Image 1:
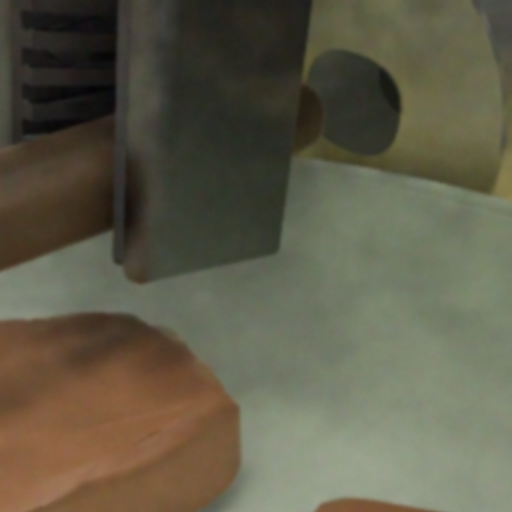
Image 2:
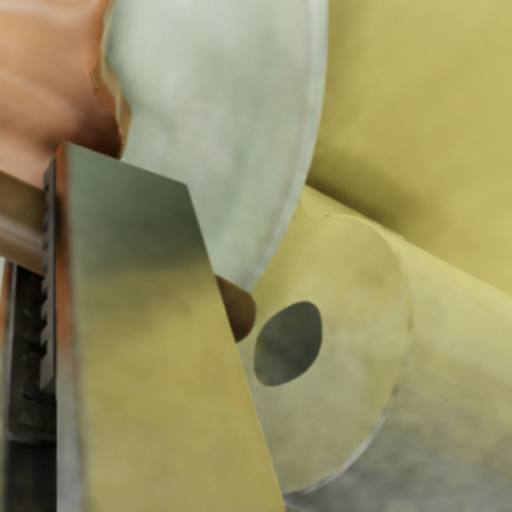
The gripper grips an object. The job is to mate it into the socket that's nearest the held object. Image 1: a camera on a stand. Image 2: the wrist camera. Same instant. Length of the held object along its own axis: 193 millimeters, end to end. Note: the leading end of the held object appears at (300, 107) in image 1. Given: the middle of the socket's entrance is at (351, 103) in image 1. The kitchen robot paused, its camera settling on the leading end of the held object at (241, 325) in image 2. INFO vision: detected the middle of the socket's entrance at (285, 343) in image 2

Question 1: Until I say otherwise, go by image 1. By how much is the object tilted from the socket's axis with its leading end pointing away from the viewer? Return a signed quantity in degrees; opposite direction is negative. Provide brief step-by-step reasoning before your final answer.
If it were straight, the object would be seen about 42° from end-on
It's seen about 43° from end-on
Its back end leans 43 - 42 = 1° away from the viewer, so its leading end points toward the viewer
=> -1

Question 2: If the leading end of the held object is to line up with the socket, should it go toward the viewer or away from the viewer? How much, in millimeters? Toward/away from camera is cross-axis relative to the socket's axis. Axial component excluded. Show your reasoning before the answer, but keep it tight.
Image 1: leading end at (300, 107), socket at (351, 103)
Image 2: leading end at (241, 325), socket at (285, 343)
Let g be the gap along the axis, d the offset away from image 1's camera, and s the offset downward in image 1
s ≈ -1.7 mm
In image 1 it looks 7.3 mm out along the axis: 0.63 g + 0.77 d + 0.01 s = 7.3
In image 2 it looks 7.8 mm out along the axis: 0.82 g - 0.22 d + 0.53 s = 7.8
Solving: g = 10.8 mm, d = 0.7 mm
=> Toward, 0.7 mm

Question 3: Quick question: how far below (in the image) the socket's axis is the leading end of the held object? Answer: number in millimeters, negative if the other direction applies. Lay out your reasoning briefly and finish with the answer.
Leading end at (300, 107), socket at (351, 103)
Gap along the axis ≈ 10.9 mm
Pushed straight in, it lands at (345, 92)
Its miss has a component of 11.5 px toward the top of the picture
Scale that way ≈ 6.65 px/mm
Offset = 11.5 / 6.65 = 1.7 mm
=> -1.7
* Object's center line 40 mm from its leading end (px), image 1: (75, 181)
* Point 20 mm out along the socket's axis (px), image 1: (264, 132)
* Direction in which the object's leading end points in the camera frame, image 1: [0.62, -0.38, 0.69]
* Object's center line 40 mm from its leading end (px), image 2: (39, 233)
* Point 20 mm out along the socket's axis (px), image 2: (195, 303)
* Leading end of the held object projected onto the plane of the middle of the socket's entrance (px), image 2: (290, 347)

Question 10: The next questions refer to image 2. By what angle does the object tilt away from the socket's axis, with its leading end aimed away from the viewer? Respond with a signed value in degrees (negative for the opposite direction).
0
